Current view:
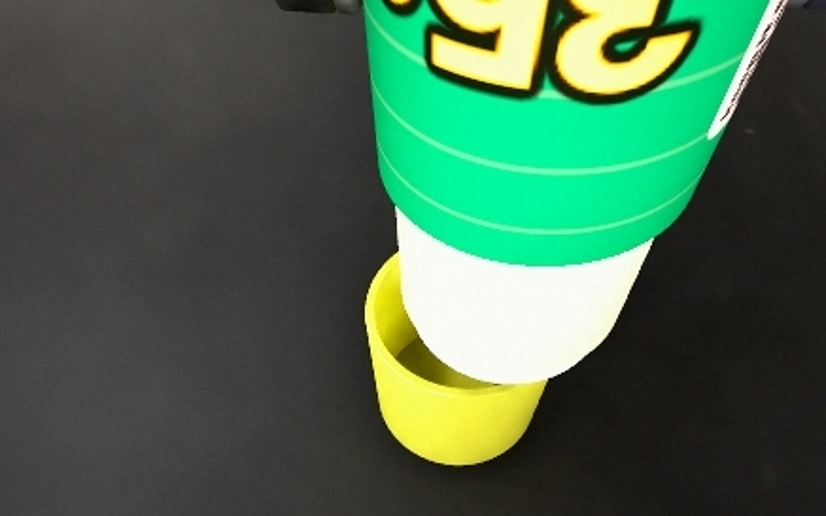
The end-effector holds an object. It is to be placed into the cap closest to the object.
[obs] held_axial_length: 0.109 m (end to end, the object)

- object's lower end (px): (505, 305)
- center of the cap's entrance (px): (465, 307)
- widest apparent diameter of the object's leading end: 191 px
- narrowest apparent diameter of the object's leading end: 150 px
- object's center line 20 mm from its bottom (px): (526, 186)
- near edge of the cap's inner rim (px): (451, 387)
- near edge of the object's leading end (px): (493, 385)
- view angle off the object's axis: 38 deg
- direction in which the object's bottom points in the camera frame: [0.07, 0.50, 0.86]

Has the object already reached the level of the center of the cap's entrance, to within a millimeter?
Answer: no
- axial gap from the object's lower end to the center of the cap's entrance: 0.0089 m
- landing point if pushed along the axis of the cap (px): (497, 341)

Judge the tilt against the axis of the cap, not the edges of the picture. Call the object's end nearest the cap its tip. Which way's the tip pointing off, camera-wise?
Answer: Toward the camera.

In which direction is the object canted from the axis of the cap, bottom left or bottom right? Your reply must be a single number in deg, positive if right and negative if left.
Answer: 1

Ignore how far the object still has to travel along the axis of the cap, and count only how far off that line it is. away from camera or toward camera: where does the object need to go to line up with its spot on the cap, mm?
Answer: away from camera, 5.1 mm

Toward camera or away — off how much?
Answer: 5.1 mm toward the camera.
